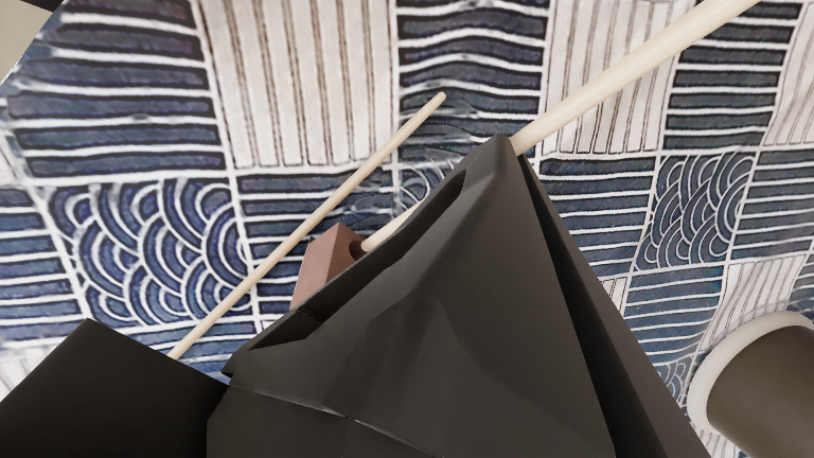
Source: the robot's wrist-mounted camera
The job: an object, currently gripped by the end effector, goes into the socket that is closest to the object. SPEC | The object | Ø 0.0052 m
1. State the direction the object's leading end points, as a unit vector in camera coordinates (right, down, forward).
[-0.57, 0.36, 0.74]
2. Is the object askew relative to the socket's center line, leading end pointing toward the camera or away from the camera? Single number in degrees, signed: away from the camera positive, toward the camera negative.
16.4
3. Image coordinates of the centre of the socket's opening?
(358, 251)
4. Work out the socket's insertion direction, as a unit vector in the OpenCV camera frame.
[-0.73, 0.45, 0.51]
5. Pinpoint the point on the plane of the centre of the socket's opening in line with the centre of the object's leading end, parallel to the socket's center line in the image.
(363, 248)
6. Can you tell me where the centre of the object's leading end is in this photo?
(365, 246)
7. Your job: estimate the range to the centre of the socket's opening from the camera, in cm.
14.2 cm
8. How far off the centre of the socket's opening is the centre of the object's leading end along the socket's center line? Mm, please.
1.8 mm
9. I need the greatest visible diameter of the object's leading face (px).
12 px
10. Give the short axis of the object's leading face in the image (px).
9 px
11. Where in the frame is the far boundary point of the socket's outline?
(365, 247)
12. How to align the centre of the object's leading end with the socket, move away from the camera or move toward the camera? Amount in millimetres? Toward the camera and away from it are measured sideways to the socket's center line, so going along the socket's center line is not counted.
toward, 3.9 mm
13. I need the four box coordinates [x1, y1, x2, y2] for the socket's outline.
[348, 240, 367, 263]
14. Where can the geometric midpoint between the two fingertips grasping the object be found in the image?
(494, 155)
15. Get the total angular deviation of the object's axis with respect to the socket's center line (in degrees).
16.4°
